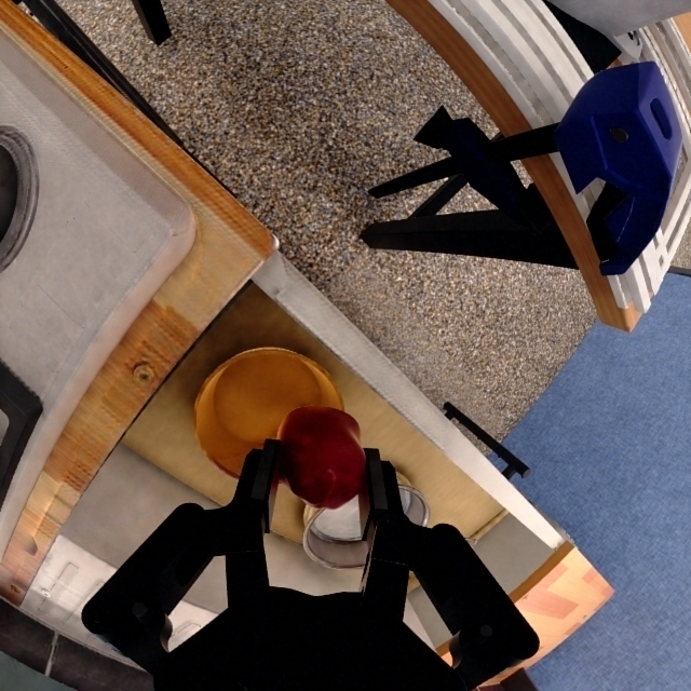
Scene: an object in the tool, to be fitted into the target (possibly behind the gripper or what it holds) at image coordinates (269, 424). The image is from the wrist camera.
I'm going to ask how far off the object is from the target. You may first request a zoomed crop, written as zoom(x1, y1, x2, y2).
zoom(80, 200, 510, 630)
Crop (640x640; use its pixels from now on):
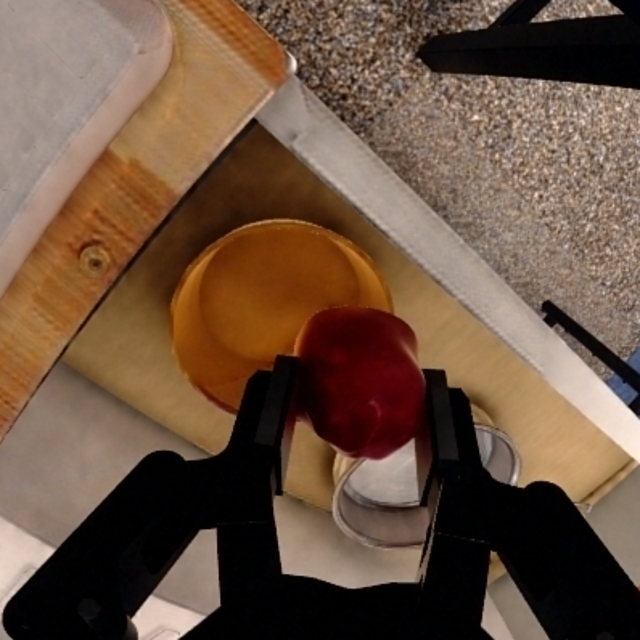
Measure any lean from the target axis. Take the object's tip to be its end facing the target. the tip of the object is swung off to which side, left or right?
right
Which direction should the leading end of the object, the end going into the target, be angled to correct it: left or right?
left
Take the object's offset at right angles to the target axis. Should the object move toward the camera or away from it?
toward
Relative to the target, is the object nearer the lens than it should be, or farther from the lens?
Farther
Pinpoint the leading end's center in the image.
(354, 356)
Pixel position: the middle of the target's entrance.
(282, 333)
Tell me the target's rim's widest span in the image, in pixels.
215 px
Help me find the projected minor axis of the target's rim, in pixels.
189 px
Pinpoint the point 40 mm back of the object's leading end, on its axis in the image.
(370, 437)
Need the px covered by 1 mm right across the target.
2.8
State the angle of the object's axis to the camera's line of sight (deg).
35 deg
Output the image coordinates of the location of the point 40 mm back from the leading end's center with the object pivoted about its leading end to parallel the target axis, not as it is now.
(383, 429)
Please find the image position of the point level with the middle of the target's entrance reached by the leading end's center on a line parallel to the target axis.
(345, 330)
